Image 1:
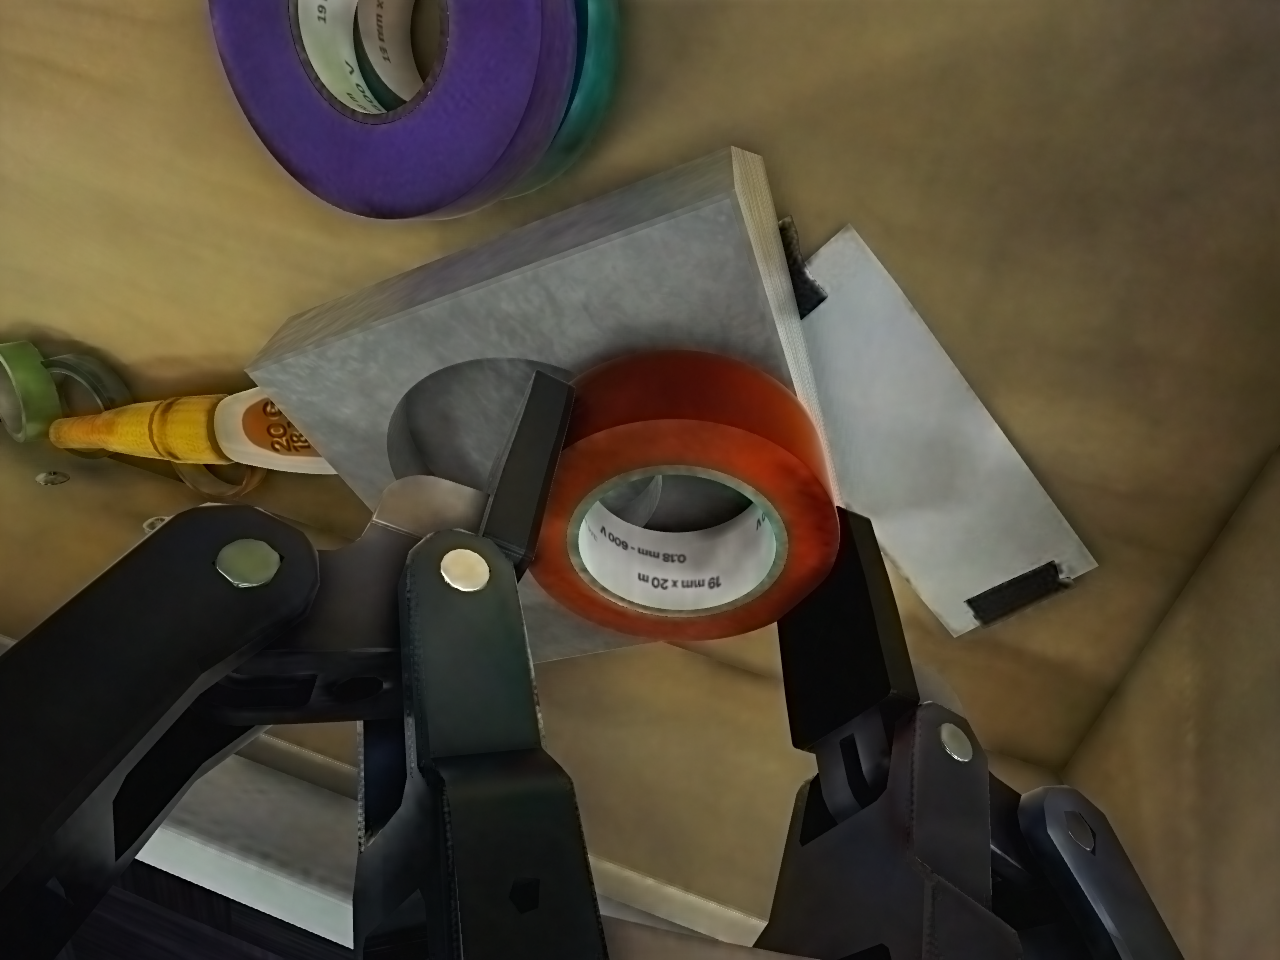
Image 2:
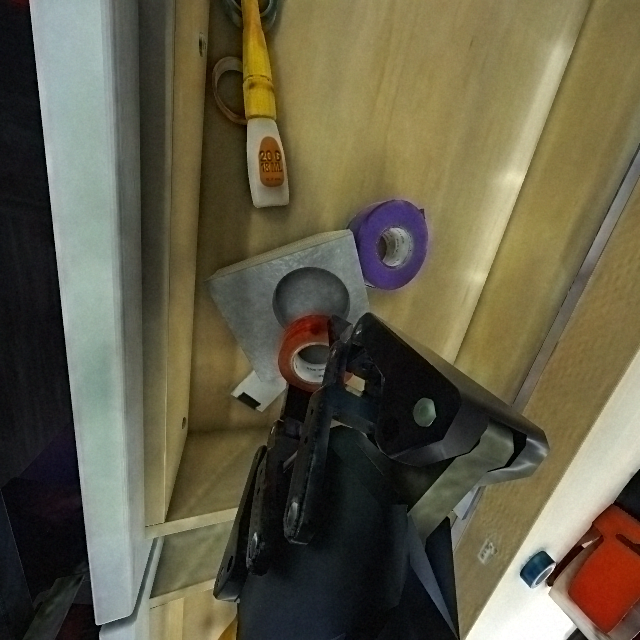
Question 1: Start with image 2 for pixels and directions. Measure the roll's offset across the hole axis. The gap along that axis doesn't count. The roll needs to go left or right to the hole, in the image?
Left
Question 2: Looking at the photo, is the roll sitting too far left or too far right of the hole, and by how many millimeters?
Too far right, 6.4 mm
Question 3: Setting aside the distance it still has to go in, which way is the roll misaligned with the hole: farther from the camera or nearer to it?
Farther
